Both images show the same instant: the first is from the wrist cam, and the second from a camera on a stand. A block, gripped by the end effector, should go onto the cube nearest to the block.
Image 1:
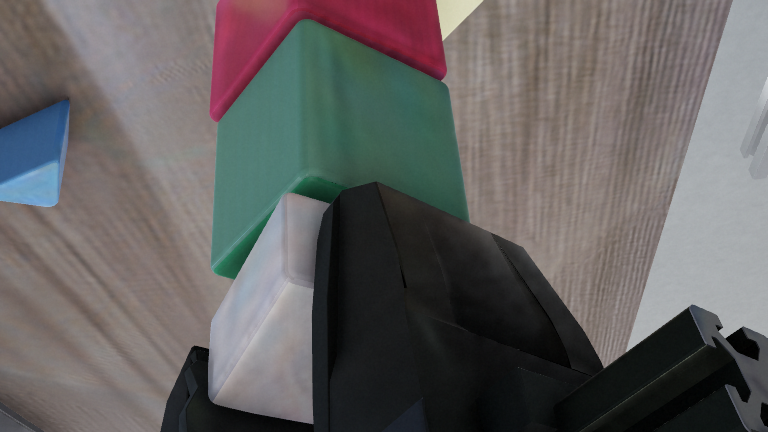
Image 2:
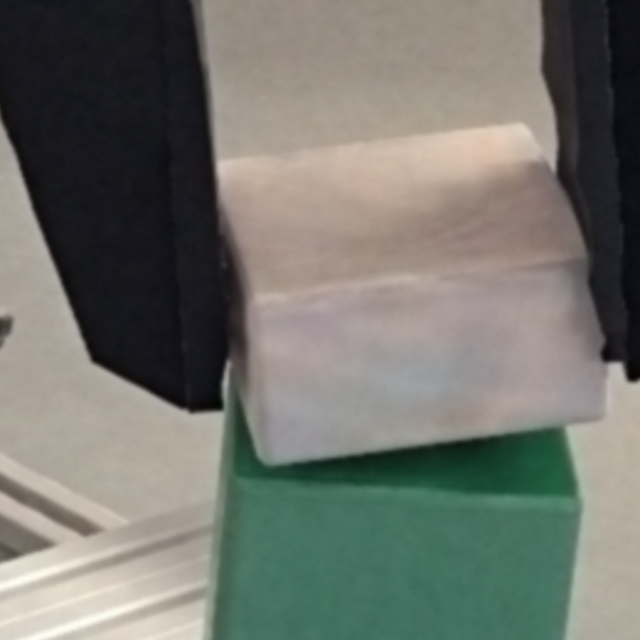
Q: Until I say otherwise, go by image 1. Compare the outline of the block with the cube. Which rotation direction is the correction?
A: Clockwise

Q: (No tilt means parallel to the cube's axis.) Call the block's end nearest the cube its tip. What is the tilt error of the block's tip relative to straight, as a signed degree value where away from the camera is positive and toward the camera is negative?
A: +11°
